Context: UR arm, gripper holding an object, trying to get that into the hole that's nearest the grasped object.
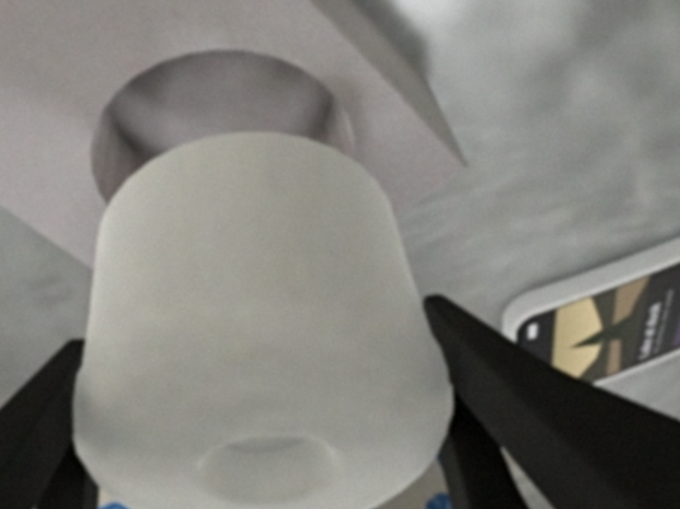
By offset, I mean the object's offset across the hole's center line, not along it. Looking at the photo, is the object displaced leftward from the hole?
No
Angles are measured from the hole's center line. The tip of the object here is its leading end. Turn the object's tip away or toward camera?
toward
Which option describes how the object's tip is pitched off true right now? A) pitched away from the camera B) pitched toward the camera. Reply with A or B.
A
